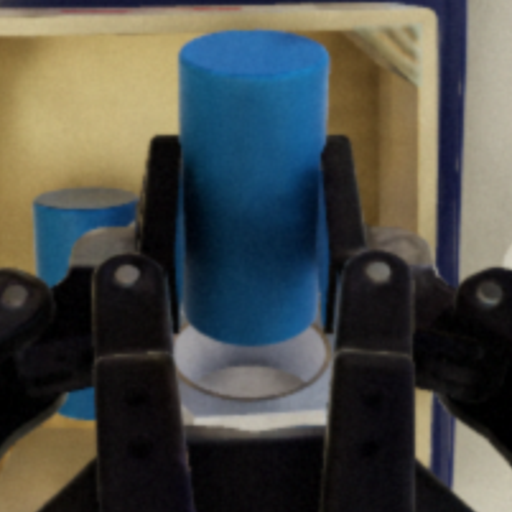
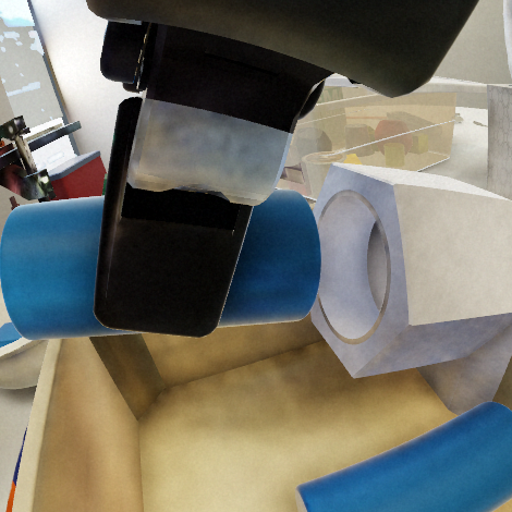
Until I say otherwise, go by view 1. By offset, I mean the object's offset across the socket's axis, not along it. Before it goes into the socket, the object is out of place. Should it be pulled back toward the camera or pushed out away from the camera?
Pushed out

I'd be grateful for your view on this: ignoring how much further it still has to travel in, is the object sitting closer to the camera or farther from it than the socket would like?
closer
